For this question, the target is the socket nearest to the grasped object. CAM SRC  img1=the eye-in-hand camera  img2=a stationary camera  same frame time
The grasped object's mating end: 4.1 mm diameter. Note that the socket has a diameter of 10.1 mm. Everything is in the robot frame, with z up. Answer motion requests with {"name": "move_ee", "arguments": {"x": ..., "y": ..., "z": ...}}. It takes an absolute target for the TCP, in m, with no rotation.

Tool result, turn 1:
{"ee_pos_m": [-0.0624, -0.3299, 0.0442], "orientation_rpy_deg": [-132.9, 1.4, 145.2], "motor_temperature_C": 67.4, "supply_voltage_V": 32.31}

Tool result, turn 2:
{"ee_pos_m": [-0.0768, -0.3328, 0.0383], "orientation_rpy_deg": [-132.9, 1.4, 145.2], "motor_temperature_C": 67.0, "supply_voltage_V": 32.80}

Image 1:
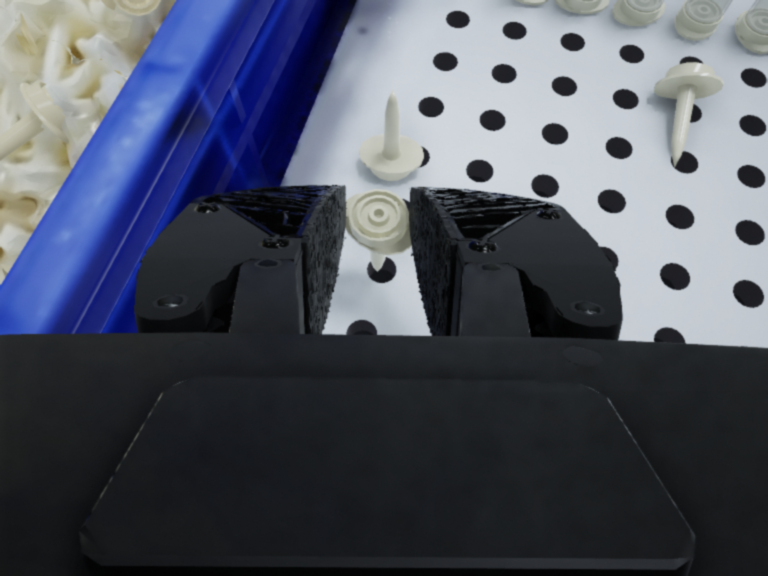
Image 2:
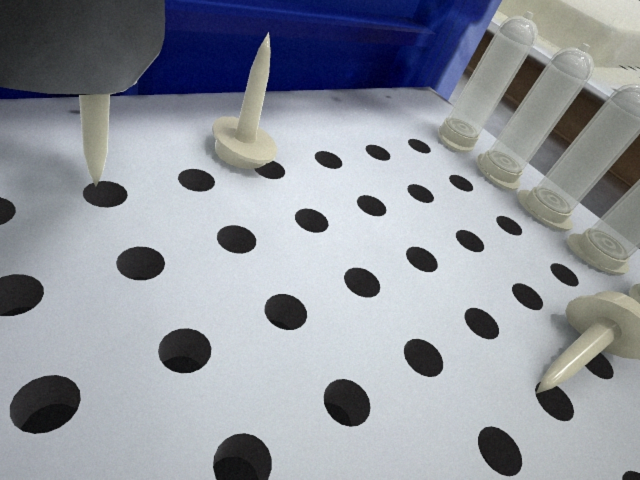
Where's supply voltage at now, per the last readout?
32.80 V

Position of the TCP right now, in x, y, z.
[-0.0768, -0.3328, 0.0383]
